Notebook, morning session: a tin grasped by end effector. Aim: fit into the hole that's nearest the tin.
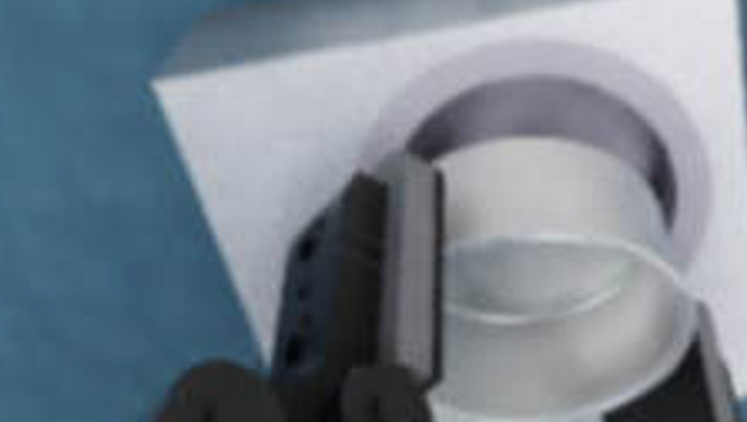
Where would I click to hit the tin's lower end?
(520, 235)
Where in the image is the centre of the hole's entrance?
(533, 207)
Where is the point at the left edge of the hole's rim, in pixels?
(389, 219)
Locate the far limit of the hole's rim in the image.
(542, 323)
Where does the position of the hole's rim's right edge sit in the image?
(677, 196)
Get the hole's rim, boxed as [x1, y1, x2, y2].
[388, 74, 676, 324]
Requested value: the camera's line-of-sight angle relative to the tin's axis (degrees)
50°
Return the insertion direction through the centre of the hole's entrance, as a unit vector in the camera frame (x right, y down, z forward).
[-0.05, -0.48, 0.87]
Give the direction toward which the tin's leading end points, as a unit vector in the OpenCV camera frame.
[-0.08, -0.72, 0.69]
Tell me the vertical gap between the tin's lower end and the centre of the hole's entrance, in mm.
7.2 mm
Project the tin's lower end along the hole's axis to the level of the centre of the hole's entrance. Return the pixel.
(519, 213)
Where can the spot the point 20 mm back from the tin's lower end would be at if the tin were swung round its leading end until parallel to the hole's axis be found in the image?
(525, 306)
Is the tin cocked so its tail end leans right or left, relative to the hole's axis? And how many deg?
Right, 1°
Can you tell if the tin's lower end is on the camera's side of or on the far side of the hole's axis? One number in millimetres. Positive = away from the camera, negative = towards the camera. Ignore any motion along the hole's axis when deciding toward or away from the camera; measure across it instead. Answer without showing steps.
0.8
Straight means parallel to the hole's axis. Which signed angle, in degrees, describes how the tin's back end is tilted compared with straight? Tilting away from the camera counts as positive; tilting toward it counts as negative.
+18°
